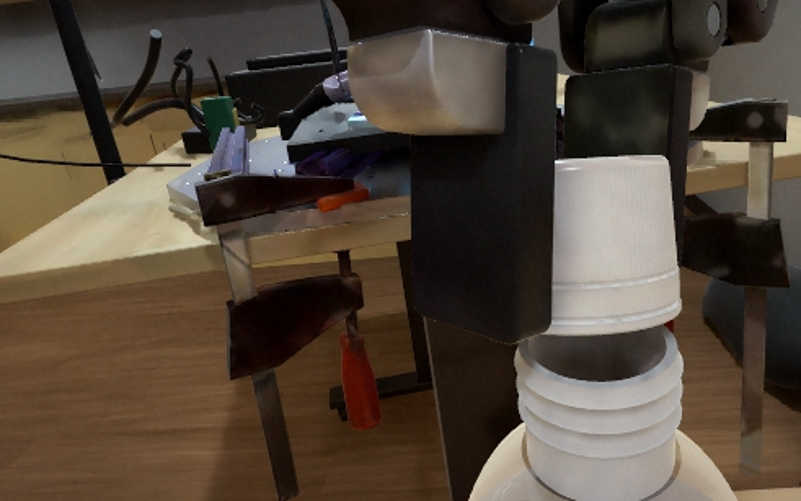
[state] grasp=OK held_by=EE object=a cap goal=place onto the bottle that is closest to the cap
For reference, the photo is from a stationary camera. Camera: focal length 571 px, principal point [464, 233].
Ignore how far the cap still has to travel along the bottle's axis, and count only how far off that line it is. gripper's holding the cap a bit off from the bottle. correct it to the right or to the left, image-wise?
to the right
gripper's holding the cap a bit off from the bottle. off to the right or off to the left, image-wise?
to the left
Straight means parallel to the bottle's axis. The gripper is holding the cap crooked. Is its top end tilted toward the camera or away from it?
away
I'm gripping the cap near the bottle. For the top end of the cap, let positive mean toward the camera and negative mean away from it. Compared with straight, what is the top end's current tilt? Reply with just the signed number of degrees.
-14
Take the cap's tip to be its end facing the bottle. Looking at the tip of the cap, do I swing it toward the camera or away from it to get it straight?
Away
